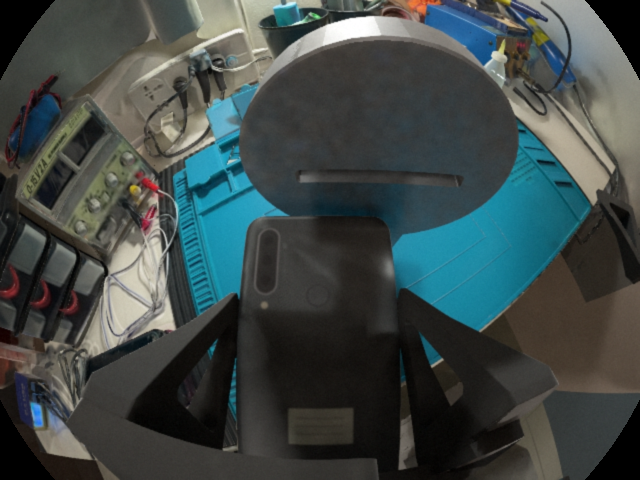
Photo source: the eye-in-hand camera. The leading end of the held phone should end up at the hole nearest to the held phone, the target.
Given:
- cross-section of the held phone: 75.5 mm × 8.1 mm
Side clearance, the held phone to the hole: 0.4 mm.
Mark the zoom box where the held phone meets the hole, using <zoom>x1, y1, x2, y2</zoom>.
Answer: <zoom>170, 90, 560, 480</zoom>
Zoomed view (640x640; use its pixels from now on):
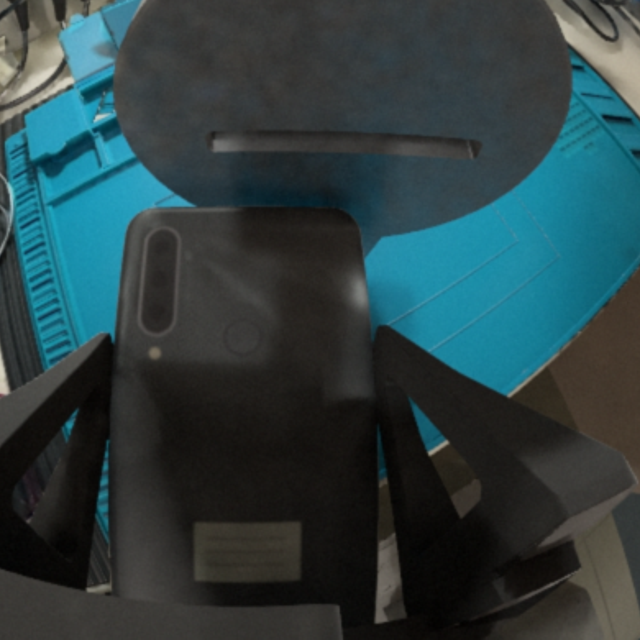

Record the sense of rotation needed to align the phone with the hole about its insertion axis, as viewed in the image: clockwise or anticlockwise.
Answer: anticlockwise

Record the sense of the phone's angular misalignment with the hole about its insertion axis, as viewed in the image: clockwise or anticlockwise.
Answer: clockwise

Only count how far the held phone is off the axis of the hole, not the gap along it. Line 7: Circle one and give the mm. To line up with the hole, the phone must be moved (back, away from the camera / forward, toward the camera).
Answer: Forward, toward the camera, 31 mm

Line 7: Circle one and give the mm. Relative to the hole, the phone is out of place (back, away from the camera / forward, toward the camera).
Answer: Back, away from the camera, 31 mm

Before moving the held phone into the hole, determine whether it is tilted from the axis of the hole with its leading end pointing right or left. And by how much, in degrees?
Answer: 5° left

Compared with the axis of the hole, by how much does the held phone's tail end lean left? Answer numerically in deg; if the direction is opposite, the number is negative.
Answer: -5

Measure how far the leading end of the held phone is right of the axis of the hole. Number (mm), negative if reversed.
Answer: -30
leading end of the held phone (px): (243, 209)
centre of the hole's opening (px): (348, 142)
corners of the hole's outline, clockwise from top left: (202, 131), (485, 141), (474, 160), (209, 151)
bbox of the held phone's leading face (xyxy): [144, 203, 343, 215]
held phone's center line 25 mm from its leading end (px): (243, 282)
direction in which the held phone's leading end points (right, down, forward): [0.00, -0.91, 0.40]
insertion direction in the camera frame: [0.08, -0.91, 0.40]
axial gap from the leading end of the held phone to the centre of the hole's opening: 5 mm
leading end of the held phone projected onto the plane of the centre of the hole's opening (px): (244, 197)
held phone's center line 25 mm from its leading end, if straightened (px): (236, 282)
